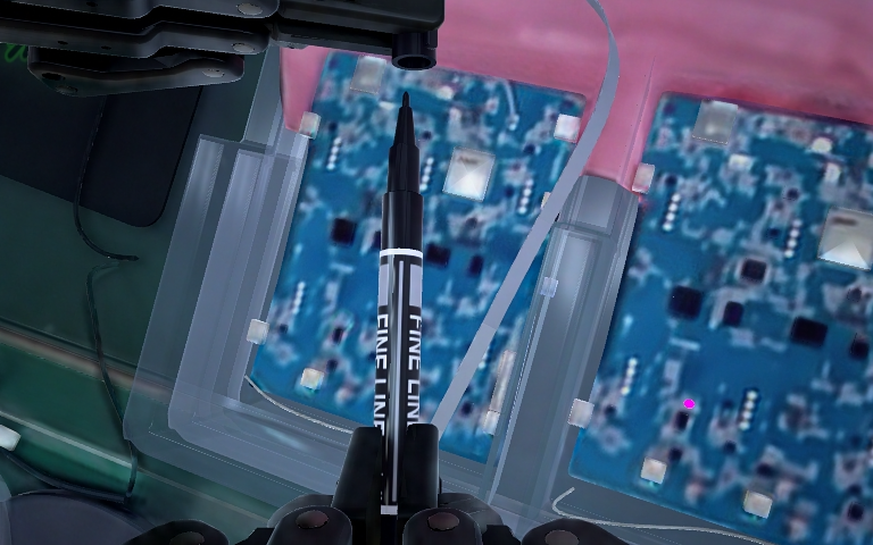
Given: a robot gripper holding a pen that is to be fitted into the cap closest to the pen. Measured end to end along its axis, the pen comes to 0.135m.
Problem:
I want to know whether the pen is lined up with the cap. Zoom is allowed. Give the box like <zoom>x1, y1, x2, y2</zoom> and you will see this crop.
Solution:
<zoom>310, 10, 500, 200</zoom>
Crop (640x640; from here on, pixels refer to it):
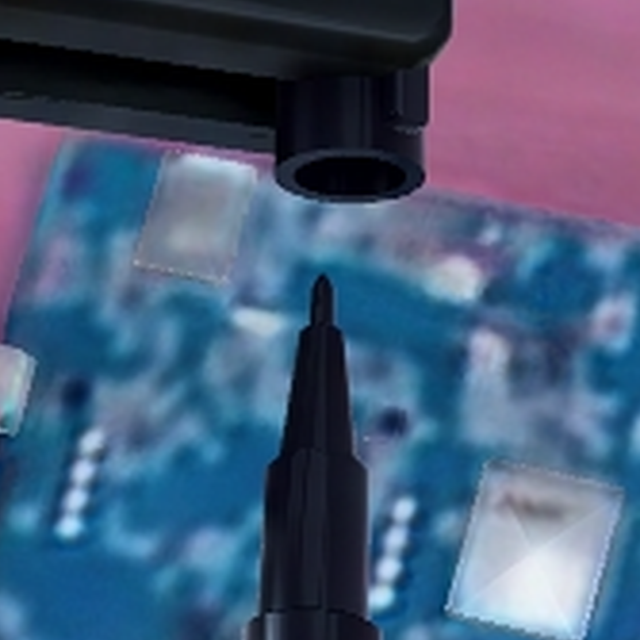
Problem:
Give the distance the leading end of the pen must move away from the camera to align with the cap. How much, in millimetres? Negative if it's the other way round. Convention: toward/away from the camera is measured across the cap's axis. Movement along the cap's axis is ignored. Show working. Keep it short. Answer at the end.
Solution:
Leading end at (323,275), cap at (349,175)
Gap along the axis ≈ 7.5 mm
Pushed straight in, it lands at (325,174)
Its miss has a component of 0.7 px nearer to the camera
Scale that way ≈ 5.17 px/mm
Offset = 0.7 / 5.17 = 0.1 mm
Final answer: 0.1
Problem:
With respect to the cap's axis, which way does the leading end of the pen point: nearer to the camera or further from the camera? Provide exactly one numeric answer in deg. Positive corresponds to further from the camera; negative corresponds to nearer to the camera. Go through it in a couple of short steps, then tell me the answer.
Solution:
If it were straight, the pen would be seen about 71° from end-on
It's seen about 65° from end-on
Its rear end leans 71 - 65 = 6° nearer to the camera, so its leading end points further from the camera
Final answer: 6
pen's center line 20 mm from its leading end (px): (315,541)
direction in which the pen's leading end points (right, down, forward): [0.02, -0.98, 0.19]
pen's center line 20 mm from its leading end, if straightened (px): (317,550)
